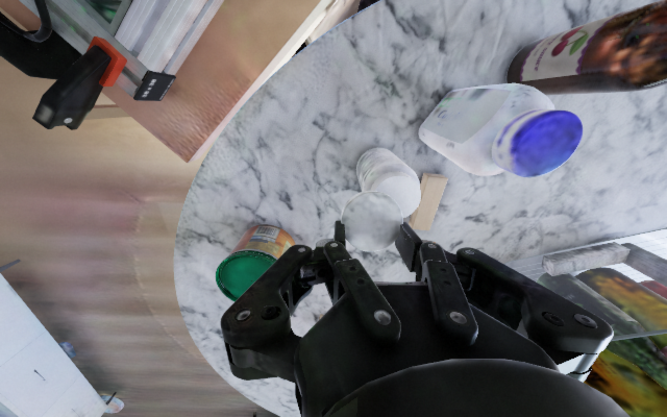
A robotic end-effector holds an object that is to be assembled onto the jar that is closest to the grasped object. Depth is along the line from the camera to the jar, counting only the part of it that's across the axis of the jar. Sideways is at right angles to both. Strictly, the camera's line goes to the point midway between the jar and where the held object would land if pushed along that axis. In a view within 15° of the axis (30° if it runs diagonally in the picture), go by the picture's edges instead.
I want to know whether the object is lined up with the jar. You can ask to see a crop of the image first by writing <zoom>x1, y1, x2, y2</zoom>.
<zoom>290, 90, 450, 250</zoom>
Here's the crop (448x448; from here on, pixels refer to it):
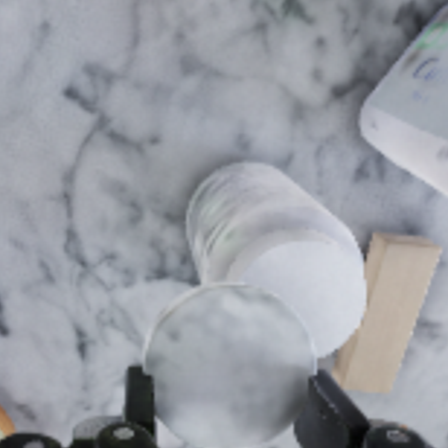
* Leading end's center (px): (221, 361)
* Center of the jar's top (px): (297, 304)
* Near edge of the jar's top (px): (273, 246)
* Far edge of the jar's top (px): (320, 358)
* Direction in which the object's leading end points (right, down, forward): [-0.01, -0.13, 0.99]
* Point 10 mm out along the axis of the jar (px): (306, 318)
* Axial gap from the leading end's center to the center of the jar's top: 13.8 mm
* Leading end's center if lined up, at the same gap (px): (310, 324)
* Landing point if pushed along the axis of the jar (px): (215, 339)

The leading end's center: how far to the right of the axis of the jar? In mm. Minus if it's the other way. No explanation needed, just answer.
-26.7

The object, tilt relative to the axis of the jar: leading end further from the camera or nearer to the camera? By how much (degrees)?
Further, 16 deg

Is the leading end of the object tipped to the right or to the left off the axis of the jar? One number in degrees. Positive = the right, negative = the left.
-9

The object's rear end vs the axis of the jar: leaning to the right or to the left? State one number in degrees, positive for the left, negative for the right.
-9
